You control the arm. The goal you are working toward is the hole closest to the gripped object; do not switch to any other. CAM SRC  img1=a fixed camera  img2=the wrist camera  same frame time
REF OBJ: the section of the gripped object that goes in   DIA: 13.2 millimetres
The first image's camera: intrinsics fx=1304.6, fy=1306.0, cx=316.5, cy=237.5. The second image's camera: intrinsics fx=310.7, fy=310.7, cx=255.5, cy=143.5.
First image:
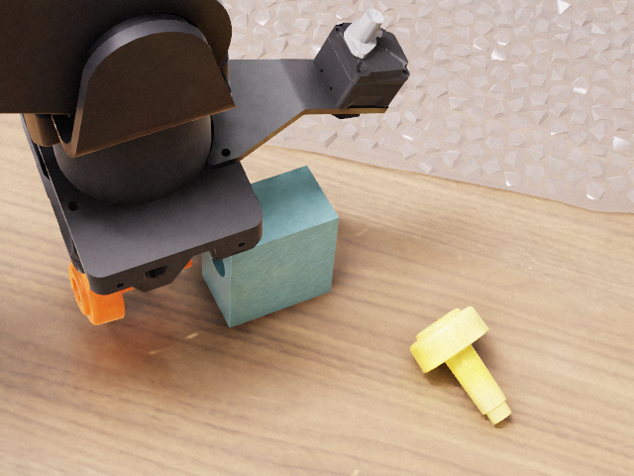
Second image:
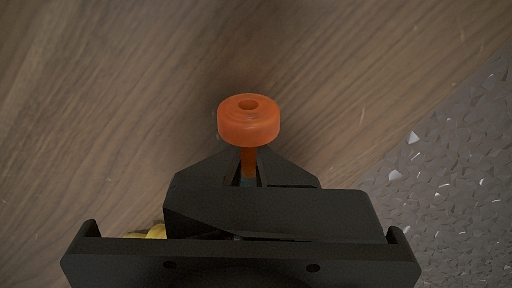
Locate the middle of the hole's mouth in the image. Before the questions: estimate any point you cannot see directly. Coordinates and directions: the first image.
(216, 256)
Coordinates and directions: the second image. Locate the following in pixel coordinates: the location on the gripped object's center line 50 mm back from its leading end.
(248, 104)
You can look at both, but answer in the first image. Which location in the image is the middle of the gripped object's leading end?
(188, 255)
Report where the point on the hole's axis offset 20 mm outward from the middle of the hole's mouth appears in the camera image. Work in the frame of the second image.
(234, 166)
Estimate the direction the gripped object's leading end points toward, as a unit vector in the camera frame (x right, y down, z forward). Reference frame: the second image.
[0.00, 0.78, 0.63]
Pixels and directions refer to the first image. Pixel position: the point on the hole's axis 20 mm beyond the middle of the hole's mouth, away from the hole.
(172, 271)
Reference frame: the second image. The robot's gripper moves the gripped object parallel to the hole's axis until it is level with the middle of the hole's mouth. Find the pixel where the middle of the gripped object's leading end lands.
(249, 183)
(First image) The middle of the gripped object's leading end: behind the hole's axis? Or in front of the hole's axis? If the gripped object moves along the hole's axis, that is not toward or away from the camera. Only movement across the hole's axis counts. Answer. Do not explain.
Behind
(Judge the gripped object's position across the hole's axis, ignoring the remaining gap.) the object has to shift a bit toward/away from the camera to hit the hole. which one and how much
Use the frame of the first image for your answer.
toward, 9.4 mm
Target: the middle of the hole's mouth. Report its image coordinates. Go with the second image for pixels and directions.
(236, 190)
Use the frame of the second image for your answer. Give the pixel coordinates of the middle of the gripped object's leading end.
(249, 173)
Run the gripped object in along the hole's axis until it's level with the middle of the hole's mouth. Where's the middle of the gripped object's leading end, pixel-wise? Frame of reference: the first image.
(208, 249)
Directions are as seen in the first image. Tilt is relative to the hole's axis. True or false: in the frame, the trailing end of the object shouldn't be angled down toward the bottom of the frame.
False
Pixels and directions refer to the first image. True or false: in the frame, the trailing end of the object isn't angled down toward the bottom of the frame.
True
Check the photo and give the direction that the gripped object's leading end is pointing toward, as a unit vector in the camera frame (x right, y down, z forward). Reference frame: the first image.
[0.90, -0.28, 0.32]
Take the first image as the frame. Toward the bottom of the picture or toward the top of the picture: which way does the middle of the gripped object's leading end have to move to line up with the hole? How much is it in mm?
Down, 4.2 mm
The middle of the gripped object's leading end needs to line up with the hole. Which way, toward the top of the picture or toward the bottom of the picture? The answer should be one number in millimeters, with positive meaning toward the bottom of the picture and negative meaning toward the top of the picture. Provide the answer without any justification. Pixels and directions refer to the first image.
4.2
